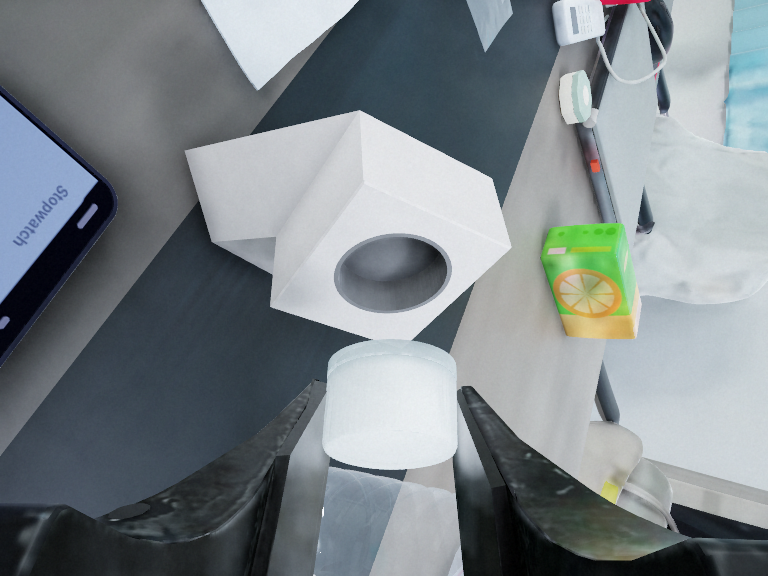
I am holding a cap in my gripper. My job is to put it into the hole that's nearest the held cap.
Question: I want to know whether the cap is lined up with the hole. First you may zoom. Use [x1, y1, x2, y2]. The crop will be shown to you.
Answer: [190, 130, 600, 540]
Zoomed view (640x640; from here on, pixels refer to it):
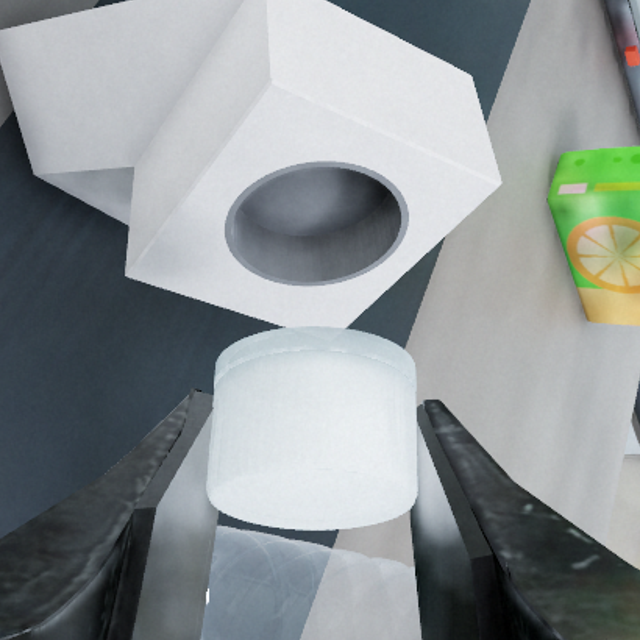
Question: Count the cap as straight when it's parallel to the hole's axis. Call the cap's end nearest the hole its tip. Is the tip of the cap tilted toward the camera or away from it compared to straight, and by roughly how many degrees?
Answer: Toward the camera, 8.0°
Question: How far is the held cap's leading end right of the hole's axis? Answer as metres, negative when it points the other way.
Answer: -0.002
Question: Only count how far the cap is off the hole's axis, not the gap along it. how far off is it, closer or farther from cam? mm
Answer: closer, 7 mm
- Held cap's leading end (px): [315, 372]
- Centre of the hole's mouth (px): [316, 228]
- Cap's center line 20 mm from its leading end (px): [312, 497]
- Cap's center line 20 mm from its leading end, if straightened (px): [324, 490]
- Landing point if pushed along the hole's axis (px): [301, 205]
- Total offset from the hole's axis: 0.007 m
